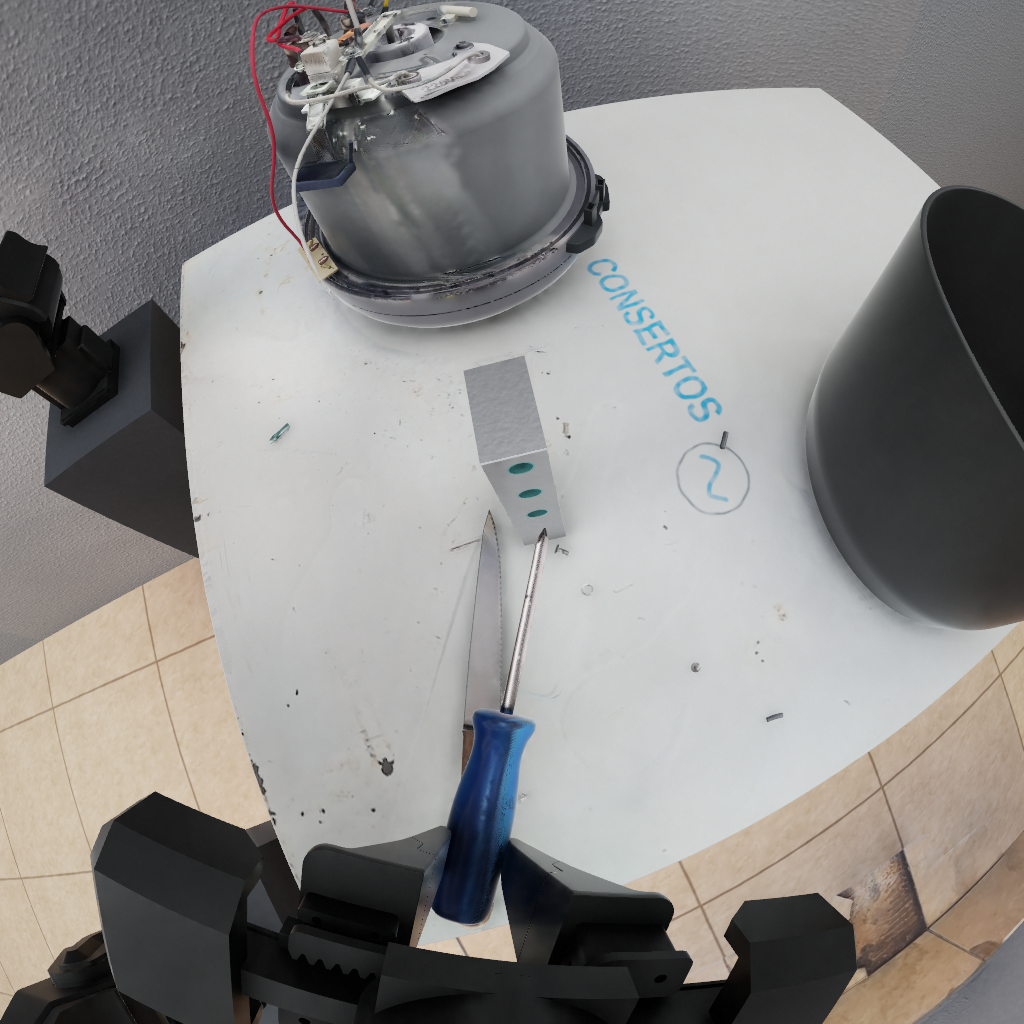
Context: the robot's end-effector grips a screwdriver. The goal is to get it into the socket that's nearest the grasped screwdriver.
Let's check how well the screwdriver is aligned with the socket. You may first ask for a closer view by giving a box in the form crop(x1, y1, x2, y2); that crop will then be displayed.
crop(470, 460, 600, 590)
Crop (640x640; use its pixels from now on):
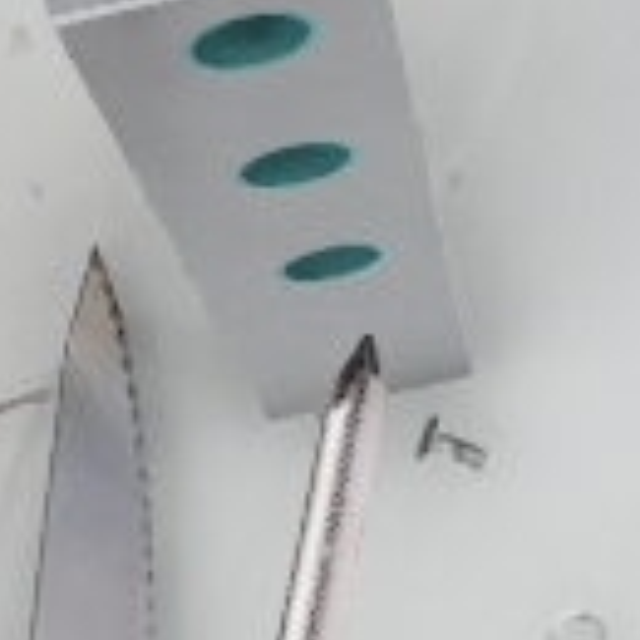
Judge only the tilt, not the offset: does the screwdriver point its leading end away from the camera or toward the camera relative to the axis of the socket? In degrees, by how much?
Toward, 1 degree
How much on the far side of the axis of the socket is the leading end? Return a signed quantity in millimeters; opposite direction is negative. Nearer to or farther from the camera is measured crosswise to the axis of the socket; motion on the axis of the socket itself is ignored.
0.4
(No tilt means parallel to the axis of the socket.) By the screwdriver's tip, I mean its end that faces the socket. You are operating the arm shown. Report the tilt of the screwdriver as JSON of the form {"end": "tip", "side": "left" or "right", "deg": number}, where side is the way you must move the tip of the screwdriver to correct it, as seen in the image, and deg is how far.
{"end": "tip", "side": "left", "deg": 23}
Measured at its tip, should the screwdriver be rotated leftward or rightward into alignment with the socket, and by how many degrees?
Leftward, 23°
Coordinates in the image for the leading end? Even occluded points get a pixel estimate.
[369, 336]
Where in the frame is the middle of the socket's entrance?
[295, 165]
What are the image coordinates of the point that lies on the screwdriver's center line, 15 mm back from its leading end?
[330, 525]
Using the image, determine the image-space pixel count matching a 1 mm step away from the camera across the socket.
4.5
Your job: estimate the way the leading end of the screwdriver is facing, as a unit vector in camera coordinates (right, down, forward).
[0.21, -0.94, 0.27]
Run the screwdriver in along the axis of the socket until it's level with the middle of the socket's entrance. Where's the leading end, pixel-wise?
[330, 160]
